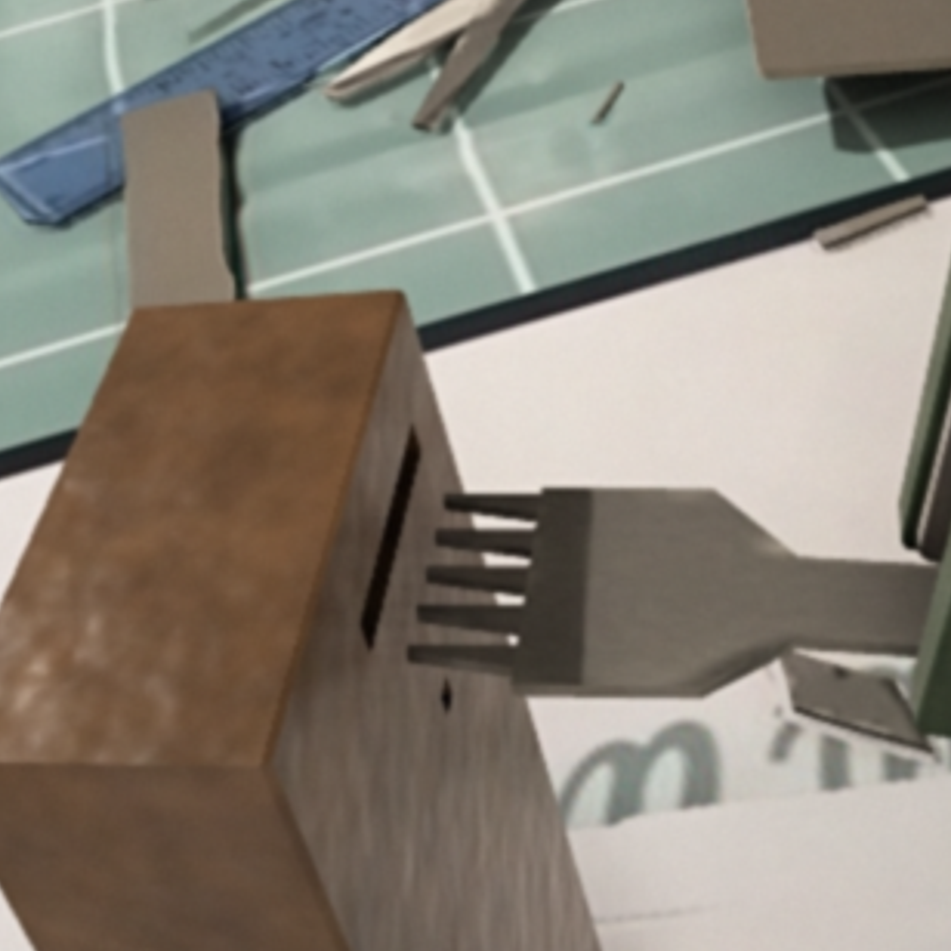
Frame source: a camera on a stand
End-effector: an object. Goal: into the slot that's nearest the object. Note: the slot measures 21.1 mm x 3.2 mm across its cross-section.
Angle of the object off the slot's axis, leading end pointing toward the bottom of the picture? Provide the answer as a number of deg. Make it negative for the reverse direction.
-5
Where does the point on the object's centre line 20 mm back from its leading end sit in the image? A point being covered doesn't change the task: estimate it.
(691, 591)
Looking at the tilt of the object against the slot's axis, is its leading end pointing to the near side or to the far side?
Near side
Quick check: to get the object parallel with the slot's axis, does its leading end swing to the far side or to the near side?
Far side
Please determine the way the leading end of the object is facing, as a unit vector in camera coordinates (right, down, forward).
[-0.97, -0.01, 0.25]
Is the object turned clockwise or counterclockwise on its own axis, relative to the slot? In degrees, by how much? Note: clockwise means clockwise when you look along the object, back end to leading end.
Counterclockwise, 3°
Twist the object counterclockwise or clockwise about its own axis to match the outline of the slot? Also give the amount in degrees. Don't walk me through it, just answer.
Clockwise, 3°
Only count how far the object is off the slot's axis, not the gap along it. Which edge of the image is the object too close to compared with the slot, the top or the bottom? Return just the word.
bottom
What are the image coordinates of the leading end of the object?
(422, 574)
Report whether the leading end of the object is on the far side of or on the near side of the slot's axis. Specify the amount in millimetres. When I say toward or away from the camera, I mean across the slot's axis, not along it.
Far side, 2 mm
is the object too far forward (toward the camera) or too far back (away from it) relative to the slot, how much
too far back, 2 mm
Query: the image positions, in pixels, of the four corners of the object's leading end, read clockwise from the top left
(436, 492), (437, 502), (407, 663), (405, 653)
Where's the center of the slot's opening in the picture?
(392, 532)
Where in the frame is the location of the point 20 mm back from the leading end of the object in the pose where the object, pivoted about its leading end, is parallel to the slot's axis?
(688, 570)
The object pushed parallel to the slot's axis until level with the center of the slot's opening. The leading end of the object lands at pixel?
(403, 575)
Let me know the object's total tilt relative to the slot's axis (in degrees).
8°
